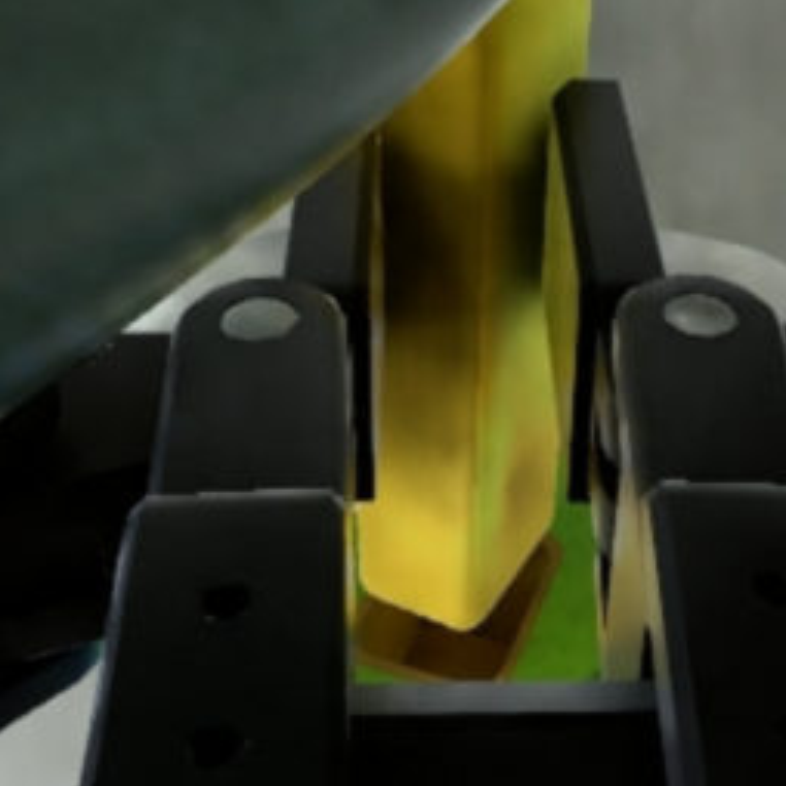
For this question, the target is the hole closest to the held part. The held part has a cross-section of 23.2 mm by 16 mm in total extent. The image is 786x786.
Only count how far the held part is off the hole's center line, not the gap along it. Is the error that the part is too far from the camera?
No
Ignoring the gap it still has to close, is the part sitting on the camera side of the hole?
Yes
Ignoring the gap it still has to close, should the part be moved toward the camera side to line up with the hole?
No
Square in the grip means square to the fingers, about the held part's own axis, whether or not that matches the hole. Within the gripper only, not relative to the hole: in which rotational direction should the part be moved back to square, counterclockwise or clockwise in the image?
Counterclockwise
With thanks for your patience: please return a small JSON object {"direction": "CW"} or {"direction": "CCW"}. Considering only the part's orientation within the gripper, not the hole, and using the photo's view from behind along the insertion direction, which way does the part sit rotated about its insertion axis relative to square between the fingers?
{"direction": "CW"}
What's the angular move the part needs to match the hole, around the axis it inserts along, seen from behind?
8 degrees counterclockwise
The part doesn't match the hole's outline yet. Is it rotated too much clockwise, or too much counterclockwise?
It's rotated too much clockwise.
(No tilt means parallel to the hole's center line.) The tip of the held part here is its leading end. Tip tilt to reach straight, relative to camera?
2° away from the camera.
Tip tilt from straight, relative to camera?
2° toward the camera.
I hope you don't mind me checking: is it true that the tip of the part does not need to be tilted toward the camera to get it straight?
Yes
